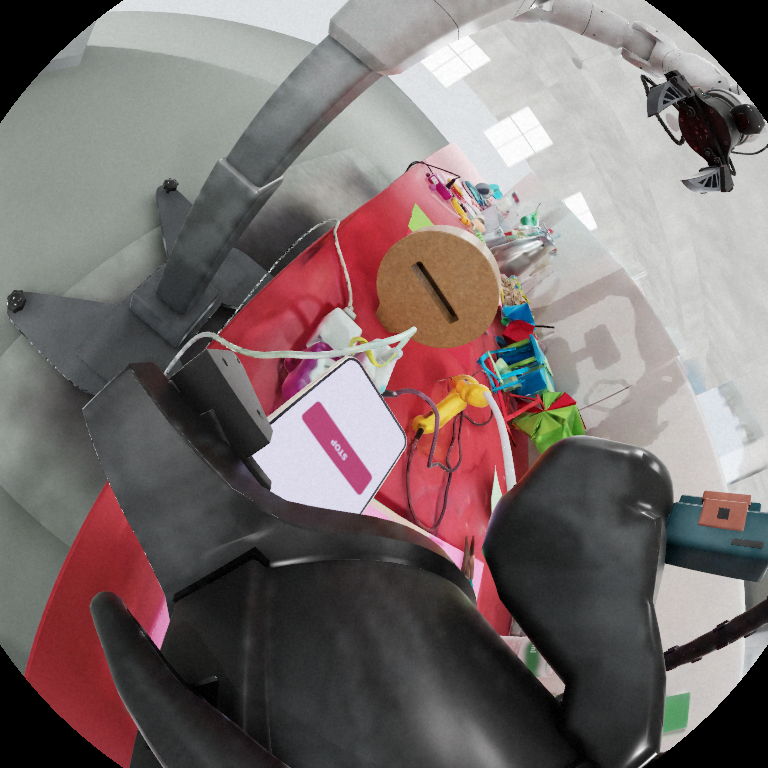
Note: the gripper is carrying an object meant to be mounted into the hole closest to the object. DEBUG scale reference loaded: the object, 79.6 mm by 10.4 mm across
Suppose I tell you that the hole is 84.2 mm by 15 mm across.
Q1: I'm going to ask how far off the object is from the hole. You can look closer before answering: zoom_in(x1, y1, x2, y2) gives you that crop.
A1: zoom_in(170, 190, 550, 570)
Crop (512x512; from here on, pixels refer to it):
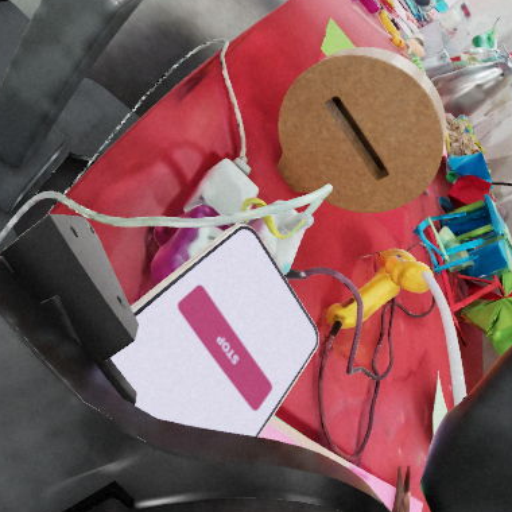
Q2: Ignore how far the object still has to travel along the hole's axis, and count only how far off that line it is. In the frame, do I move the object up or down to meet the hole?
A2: up
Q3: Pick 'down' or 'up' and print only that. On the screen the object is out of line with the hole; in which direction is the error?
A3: down
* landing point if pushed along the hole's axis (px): (360, 151)
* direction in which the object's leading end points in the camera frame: [0.44, -0.48, 0.76]
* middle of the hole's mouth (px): (357, 139)
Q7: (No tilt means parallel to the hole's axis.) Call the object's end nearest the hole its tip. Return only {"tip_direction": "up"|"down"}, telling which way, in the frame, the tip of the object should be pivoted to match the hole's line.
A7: {"tip_direction": "up"}
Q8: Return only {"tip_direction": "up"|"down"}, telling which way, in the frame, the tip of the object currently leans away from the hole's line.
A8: {"tip_direction": "down"}
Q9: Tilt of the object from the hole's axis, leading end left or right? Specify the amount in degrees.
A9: right, 5°
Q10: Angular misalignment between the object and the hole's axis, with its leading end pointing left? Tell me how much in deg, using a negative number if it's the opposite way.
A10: -5
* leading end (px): (281, 281)
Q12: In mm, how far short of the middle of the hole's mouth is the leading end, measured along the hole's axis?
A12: Hard to tell from this far: roughly 171 to 210 mm. A closer look would settle it.
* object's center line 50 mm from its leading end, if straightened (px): (241, 348)
